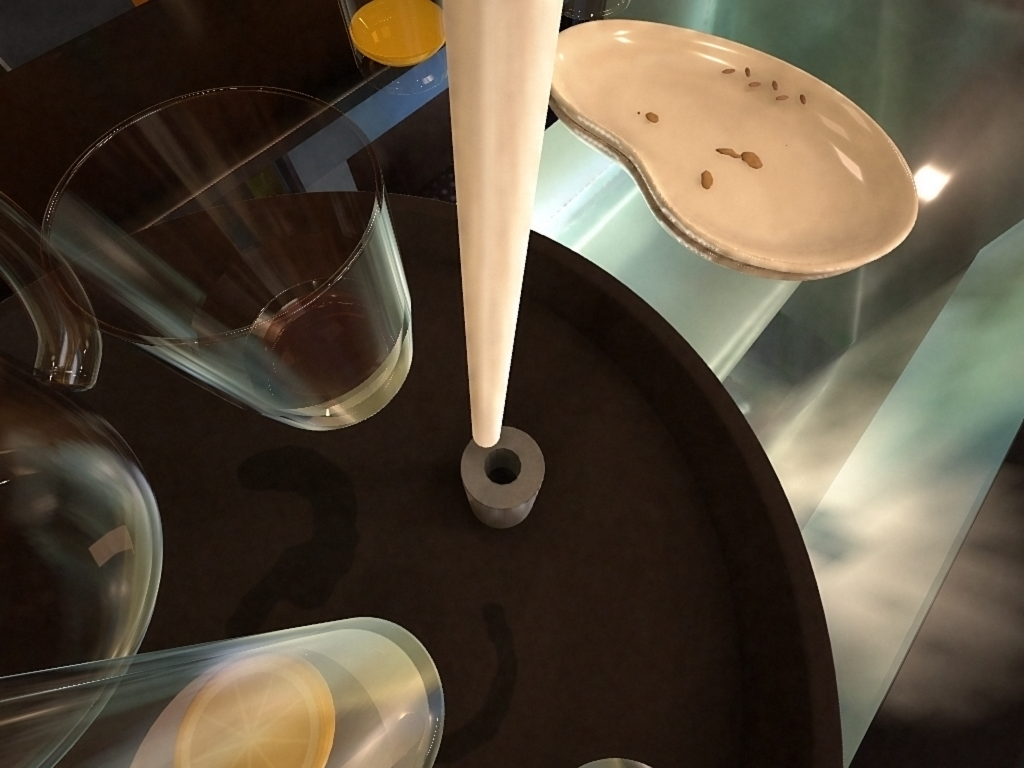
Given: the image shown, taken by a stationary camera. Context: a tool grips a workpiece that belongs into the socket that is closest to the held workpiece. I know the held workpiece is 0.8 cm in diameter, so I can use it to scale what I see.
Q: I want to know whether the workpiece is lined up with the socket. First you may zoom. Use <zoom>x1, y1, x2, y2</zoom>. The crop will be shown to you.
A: <zoom>440, 390, 580, 530</zoom>
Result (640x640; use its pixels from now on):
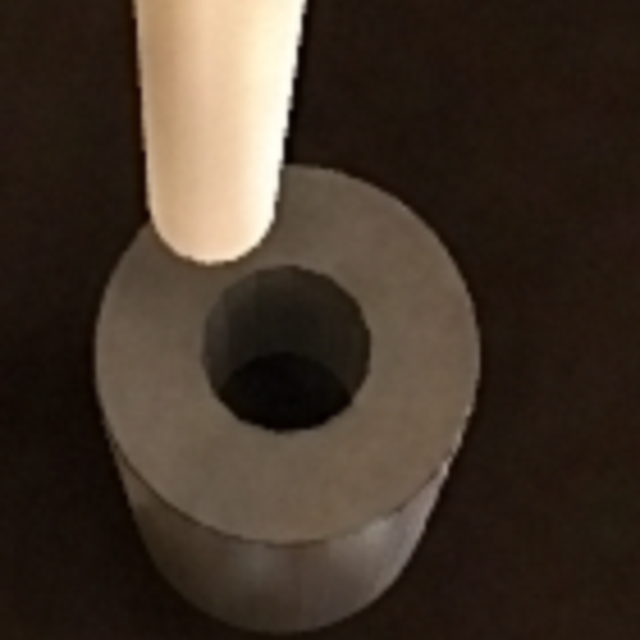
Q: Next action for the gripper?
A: Swing the workpiece's tail end 3° toward the top of the picture, pivoting on its bottom. Shift the workpiece 4.8 mm to the right and 7.8 mm toward the bottom of the picture. Then push it straight in.
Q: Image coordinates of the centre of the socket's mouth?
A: [286, 347]
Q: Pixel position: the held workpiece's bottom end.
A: [212, 201]
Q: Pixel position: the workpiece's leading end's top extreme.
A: [213, 141]
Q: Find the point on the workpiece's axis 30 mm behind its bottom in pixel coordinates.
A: [217, 56]
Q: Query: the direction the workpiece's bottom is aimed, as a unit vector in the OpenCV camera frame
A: [-0.06, 0.34, 0.94]
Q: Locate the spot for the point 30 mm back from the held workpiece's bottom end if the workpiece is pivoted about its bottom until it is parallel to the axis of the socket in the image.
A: [199, 30]
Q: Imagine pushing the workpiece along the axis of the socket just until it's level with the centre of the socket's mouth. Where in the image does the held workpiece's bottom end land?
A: [214, 231]
